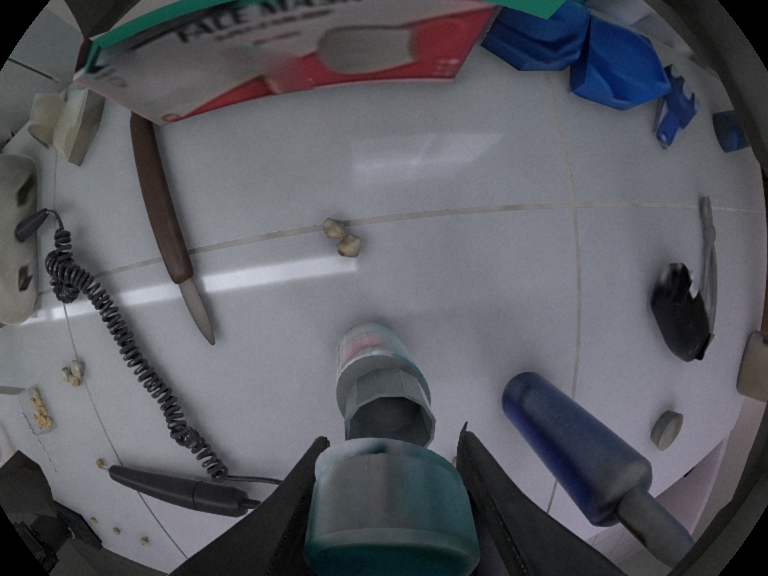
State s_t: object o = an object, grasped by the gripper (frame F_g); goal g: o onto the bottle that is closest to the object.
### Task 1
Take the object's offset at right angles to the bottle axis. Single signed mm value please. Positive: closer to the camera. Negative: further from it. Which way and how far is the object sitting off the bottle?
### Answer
0.9
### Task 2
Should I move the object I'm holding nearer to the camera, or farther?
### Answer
I should move it farther.
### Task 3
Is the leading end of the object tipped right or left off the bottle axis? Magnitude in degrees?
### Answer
Right, 8°
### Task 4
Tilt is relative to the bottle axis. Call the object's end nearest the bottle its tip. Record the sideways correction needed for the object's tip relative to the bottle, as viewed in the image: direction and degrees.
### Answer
Left, 8°
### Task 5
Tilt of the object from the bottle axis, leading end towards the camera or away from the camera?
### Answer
Towards
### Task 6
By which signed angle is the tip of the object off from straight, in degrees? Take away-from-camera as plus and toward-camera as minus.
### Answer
-11°
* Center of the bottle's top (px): x=390, y=432
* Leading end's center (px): x=389, y=490
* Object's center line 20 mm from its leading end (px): x=385, y=560
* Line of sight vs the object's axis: 58°
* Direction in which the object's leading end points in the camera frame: [0.06, -0.33, 0.94]
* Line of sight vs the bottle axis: 36°
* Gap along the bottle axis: 28.1 mm
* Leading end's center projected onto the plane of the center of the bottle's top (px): x=382, y=430
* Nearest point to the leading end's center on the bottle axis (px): x=399, y=491
